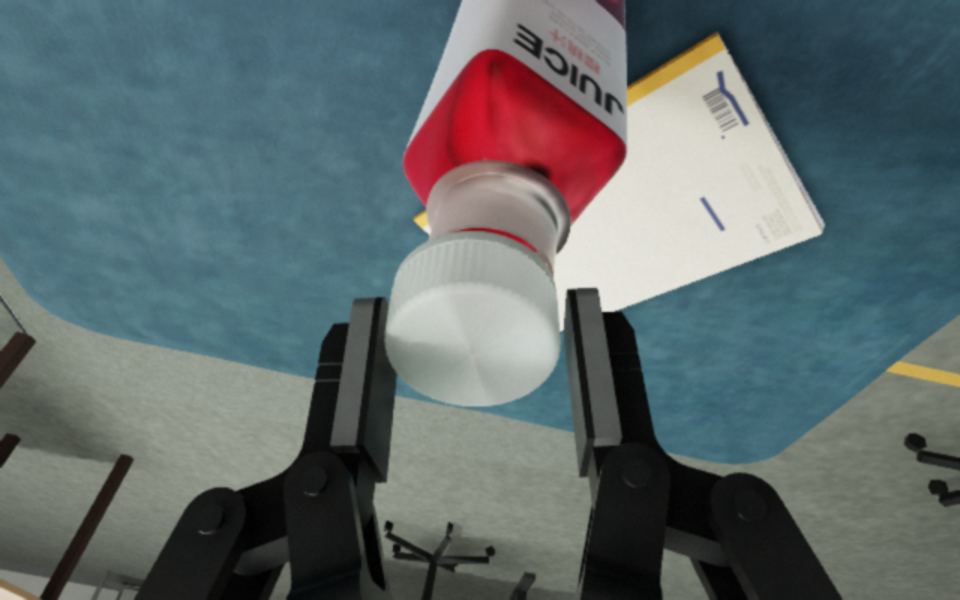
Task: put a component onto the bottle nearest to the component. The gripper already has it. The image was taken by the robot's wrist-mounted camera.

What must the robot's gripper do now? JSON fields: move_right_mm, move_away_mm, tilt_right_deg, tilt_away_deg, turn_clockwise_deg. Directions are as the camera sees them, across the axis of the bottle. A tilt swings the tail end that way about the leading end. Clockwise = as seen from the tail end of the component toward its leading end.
{"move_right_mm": 2.1, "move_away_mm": 0.3, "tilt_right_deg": -6, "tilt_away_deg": 10, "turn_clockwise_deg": 0}
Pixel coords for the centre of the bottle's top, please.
(487, 274)
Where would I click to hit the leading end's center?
(475, 297)
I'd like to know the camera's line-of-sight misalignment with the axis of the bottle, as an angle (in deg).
48.1
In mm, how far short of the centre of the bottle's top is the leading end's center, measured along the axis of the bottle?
8.9 mm
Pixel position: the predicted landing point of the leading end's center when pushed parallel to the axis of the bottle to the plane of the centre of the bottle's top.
(480, 272)
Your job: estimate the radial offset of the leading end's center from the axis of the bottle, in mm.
2.1
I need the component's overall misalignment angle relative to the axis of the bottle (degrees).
11.2
